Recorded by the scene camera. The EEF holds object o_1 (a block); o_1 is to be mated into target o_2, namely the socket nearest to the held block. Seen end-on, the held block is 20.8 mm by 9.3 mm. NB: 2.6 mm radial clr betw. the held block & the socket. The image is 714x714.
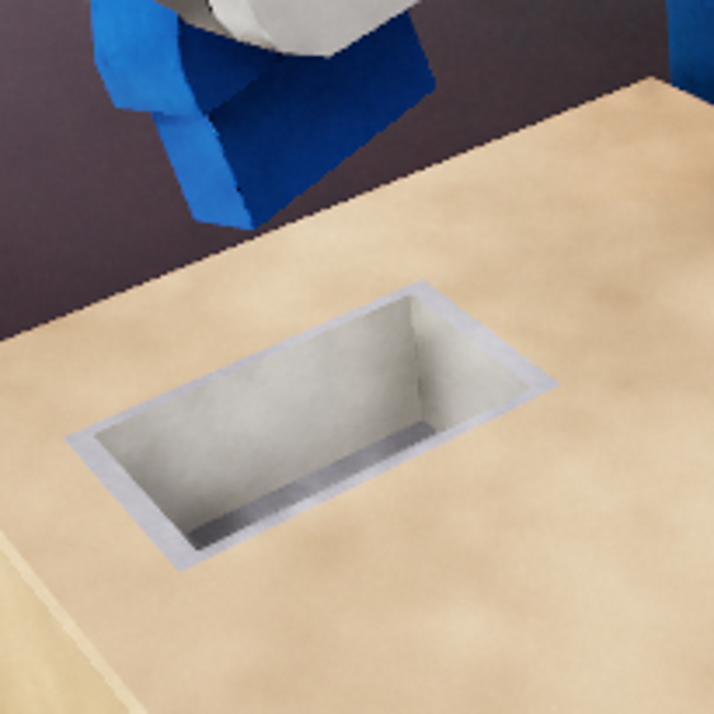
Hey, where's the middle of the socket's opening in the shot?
[314, 410]

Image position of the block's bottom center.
[319, 152]

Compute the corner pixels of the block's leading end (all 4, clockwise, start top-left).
[192, 222], [376, 81], [440, 84], [255, 231]

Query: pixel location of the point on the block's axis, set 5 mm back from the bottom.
[291, 83]

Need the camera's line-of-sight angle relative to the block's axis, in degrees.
68°

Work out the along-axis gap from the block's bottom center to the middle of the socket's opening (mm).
17.4 mm

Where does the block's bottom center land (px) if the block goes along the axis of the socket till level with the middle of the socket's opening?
[344, 390]

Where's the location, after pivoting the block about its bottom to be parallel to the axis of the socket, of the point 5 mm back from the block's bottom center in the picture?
[312, 81]

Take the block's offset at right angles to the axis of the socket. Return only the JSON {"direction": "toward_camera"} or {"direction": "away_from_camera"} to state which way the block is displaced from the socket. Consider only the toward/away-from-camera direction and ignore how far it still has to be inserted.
{"direction": "away_from_camera"}

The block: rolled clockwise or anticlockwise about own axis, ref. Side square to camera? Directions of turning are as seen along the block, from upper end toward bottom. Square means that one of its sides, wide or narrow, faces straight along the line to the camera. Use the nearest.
Anticlockwise

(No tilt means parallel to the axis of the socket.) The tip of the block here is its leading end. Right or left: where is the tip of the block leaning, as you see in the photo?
right

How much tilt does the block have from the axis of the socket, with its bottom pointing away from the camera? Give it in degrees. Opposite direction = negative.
-5

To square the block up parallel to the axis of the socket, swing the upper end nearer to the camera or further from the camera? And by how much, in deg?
Nearer, 5°

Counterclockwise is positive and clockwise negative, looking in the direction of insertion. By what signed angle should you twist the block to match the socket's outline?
-12°

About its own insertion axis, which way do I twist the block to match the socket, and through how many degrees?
Clockwise, through 12 degrees.
